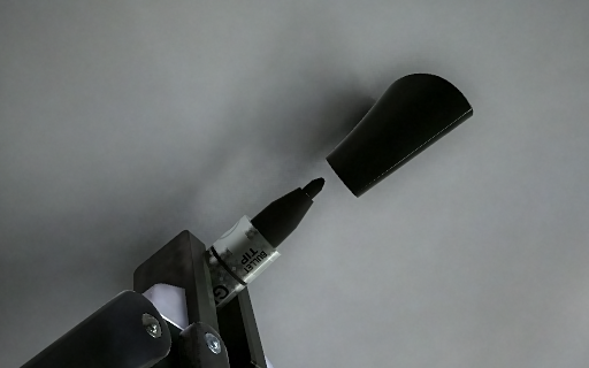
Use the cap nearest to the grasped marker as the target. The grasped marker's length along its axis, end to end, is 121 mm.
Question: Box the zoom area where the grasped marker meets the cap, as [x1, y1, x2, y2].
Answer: [240, 110, 390, 260]
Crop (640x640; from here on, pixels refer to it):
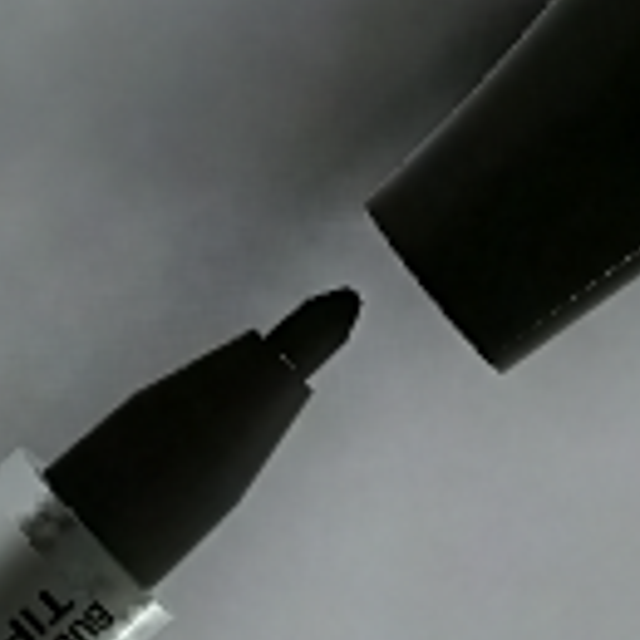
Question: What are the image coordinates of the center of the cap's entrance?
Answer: [434, 287]
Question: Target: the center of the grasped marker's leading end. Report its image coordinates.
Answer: [357, 292]
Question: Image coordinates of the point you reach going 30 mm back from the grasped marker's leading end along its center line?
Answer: [29, 592]
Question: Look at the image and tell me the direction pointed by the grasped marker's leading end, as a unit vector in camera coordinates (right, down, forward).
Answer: [0.74, -0.67, 0.03]
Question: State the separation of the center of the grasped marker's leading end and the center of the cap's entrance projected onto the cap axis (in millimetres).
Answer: 4 mm
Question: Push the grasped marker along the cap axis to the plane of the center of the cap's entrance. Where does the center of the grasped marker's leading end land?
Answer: [403, 255]
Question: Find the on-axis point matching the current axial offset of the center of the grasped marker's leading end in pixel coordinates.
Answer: [389, 322]
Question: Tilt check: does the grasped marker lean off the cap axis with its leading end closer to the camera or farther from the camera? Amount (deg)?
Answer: Farther, 11 degrees
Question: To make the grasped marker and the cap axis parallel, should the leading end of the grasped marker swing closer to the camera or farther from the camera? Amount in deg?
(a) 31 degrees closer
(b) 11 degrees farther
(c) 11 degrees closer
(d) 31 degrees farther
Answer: c
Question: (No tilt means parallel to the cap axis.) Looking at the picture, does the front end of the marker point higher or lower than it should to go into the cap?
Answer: higher
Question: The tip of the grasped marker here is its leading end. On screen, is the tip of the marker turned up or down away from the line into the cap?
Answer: up
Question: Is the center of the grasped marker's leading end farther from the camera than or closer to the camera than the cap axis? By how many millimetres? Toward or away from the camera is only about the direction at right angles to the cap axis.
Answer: Hard to tell from this view: somewhere between 14 mm closer and 4 mm farther. I'd look again from closer, or from another side.
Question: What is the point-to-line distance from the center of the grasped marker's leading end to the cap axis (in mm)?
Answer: 5 mm
